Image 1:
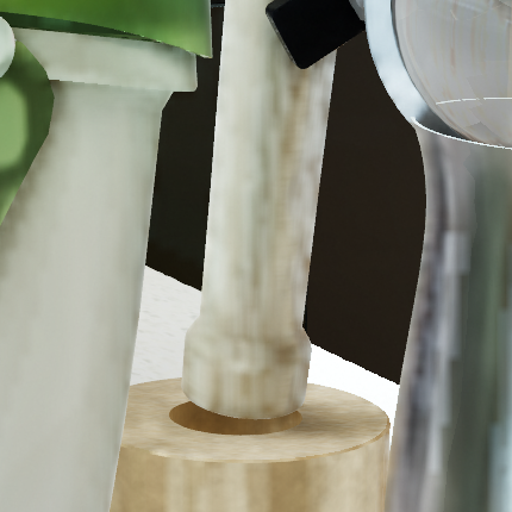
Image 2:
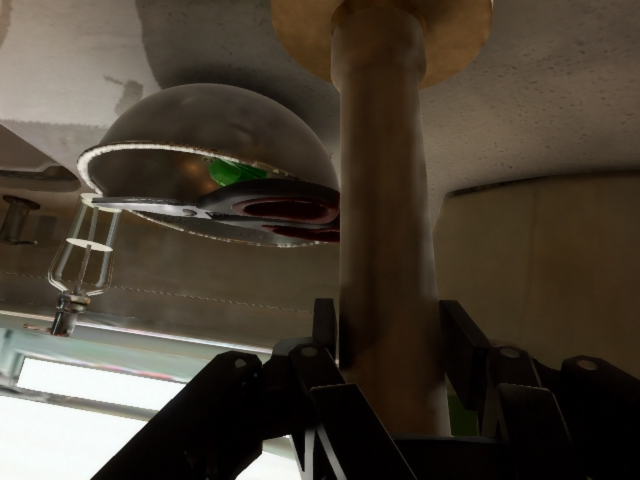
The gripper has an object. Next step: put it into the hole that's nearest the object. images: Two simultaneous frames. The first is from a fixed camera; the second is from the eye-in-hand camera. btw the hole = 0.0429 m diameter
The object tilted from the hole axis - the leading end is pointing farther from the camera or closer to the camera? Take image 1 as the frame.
Farther

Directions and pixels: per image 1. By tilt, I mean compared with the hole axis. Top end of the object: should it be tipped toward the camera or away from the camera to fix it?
away

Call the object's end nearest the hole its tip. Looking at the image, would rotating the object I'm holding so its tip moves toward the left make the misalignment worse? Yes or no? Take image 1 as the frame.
Yes

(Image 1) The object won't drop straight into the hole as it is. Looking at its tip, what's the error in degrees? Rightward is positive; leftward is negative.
-4°

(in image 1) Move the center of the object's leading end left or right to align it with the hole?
Left
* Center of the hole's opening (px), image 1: [235, 416]
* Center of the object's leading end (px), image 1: [242, 395]
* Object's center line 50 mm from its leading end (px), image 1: [258, 246]
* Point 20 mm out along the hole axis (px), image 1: [236, 354]
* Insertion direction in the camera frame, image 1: [-0.02, 0.97, 0.25]
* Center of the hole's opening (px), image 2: [377, 30]
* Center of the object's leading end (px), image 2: [376, 39]
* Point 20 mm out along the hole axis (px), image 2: [372, 67]
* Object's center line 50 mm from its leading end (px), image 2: [381, 139]
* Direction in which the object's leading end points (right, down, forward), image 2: [0.00, -0.95, 0.30]
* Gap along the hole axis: 7 mm
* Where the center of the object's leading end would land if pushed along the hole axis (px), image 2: [378, 26]
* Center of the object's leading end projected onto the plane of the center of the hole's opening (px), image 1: [242, 415]

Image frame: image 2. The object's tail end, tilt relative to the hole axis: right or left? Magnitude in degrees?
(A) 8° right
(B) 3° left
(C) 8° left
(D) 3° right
A

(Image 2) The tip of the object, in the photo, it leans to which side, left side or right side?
left
